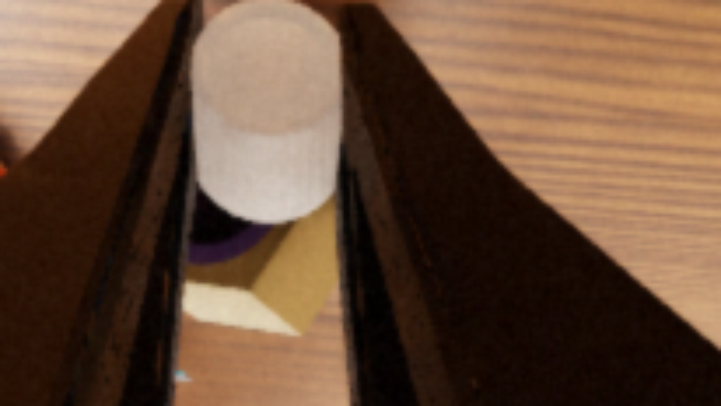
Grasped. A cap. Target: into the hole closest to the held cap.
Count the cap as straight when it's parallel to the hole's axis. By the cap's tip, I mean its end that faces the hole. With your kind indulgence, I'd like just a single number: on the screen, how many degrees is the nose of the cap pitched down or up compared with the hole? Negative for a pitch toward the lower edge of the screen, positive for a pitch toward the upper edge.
-5°

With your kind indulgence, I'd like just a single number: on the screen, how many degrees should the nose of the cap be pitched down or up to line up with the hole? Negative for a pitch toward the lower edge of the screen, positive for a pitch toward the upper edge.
+5°

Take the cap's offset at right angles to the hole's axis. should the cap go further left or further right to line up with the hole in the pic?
further left

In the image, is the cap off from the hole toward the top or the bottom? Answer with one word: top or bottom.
bottom

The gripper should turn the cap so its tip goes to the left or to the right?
So the tip goes to the right.
